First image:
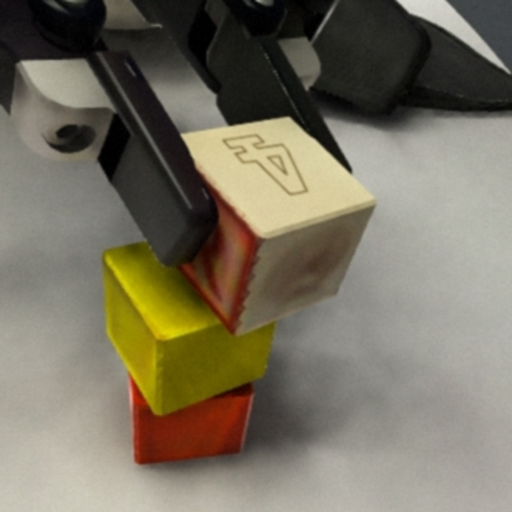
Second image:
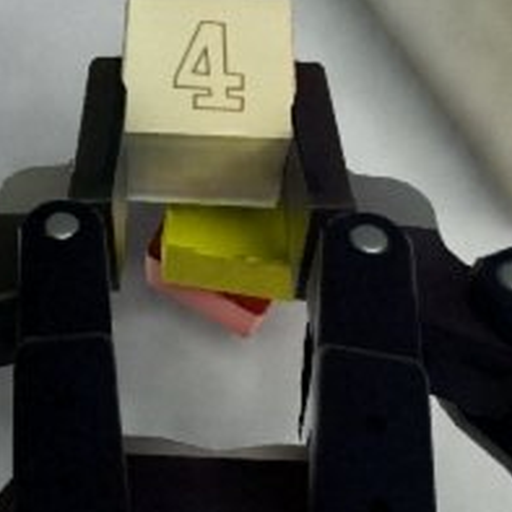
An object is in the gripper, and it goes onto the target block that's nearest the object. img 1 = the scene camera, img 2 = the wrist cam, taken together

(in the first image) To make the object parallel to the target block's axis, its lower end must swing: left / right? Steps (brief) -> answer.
Lower end at (250, 271)
20 mm back along its center line: (269, 203)
If it were straight, that would be at (262, 197)
The difference has a component of 7.3 px right
At about 5.02 px/mm, that's 7.3 / 5.02 = 1.5 mm
Its top leans asin(1.5 / 20) = 4° that way, so its lower end points left
Answer: Right
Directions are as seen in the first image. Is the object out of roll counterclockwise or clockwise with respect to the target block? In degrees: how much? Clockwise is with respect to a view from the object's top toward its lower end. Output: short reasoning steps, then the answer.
Across its lower end, its midline runs from (213, 229) to (290, 316)
Matched to the target block, that would run from (219, 227) to (284, 319)
So it's rolled about 6° counterclockwise
Answer: 6° counterclockwise
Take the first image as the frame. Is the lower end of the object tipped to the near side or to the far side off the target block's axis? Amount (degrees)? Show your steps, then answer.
If it were straight, the object would be seen about 49° from end-on
It's seen about 46° from end-on
Its top leans 49 - 46 = 3° to the near side, so its lower end points to the far side
Answer: 3° to the far side
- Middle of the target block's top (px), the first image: (193, 274)
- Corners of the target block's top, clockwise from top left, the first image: (98, 247), (221, 222), (285, 301), (158, 340)
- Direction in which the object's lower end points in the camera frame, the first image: [-0.33, 0.61, 0.72]
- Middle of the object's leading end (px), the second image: (201, 137)
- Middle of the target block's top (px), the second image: (247, 184)
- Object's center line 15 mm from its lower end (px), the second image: (204, 98)
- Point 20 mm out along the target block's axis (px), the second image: (258, 145)
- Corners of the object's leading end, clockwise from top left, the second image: (131, 72), (274, 76), (279, 209), (123, 202)
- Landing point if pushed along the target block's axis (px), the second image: (200, 144)
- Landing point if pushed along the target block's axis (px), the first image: (248, 283)
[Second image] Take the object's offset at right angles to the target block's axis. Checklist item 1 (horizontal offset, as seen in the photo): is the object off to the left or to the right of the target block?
Left
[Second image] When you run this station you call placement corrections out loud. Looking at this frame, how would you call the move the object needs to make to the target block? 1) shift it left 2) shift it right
2
